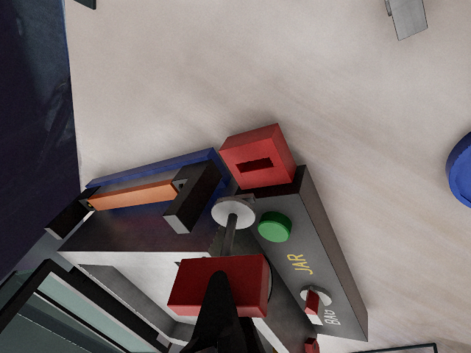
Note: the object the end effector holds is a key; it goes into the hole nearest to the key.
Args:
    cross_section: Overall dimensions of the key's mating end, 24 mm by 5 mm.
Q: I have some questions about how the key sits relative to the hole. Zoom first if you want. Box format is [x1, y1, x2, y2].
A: [130, 120, 310, 300]
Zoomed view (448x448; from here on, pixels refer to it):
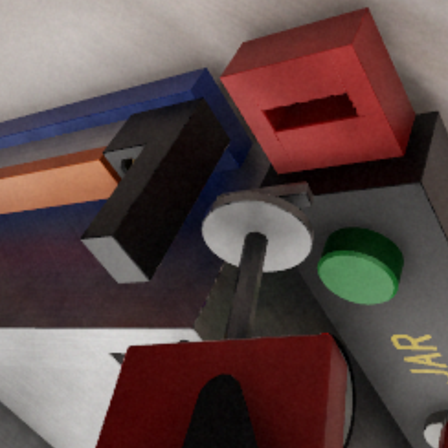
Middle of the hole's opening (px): (308, 113)
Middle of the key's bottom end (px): (265, 191)
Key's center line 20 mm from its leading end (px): (253, 256)
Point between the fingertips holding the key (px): (234, 386)
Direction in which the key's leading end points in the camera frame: [0.15, -0.68, 0.72]
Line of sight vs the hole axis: 42 deg
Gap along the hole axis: 32.5 mm
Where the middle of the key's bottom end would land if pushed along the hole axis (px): (303, 111)
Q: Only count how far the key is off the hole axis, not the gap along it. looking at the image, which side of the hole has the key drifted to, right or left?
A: left
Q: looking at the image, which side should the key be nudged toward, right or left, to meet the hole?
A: right
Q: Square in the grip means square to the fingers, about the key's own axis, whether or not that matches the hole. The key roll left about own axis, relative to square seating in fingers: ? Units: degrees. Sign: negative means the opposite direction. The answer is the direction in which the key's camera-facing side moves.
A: -9
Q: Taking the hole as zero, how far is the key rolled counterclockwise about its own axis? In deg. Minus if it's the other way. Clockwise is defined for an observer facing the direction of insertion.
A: -8
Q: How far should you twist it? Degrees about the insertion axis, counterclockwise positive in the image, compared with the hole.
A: +8
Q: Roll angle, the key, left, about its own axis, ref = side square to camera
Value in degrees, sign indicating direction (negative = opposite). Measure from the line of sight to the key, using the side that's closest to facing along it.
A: 27
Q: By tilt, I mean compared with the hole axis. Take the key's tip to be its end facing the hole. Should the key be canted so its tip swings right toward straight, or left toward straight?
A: Right
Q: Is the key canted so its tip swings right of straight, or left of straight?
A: Left
